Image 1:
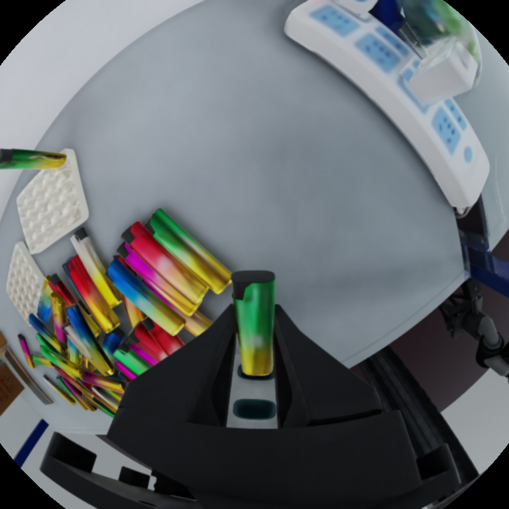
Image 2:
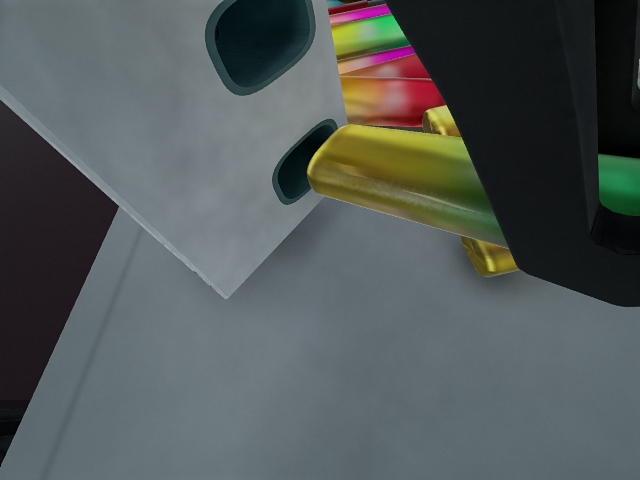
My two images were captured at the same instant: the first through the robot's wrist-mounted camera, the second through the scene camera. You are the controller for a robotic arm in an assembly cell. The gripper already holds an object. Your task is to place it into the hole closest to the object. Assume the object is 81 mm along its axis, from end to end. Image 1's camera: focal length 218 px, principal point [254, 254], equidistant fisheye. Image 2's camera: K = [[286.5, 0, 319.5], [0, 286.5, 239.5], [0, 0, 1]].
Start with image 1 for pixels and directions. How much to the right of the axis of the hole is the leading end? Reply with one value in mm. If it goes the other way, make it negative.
0.6
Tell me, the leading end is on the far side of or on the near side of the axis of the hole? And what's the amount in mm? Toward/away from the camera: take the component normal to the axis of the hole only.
4.2 mm to the near side
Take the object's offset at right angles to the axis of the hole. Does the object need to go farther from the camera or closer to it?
Farther from the camera, by 4.2 mm.
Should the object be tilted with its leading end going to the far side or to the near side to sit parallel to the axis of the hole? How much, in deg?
1.6° to the near side
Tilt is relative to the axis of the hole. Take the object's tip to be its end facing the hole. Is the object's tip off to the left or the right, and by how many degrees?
The right, 5.1°
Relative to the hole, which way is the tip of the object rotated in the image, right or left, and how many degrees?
Right, 5.1 degrees
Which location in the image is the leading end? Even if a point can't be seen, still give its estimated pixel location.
[257, 370]
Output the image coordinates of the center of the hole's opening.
[256, 371]
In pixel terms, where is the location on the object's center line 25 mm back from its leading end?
[256, 349]
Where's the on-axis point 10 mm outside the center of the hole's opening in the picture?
[257, 364]
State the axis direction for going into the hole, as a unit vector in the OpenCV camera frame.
[-0.05, 0.89, 0.45]
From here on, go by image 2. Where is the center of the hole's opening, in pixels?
[309, 162]
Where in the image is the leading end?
[328, 157]
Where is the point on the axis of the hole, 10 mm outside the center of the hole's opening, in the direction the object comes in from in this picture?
[337, 171]
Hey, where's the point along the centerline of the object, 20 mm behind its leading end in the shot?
[402, 172]
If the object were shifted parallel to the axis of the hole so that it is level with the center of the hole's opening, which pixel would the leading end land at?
[304, 150]
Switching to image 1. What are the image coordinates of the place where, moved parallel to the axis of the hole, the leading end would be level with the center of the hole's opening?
[256, 376]
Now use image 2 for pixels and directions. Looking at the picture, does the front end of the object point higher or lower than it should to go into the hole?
lower
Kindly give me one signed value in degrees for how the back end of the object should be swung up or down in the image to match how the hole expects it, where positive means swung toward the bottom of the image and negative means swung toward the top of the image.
+4.7°
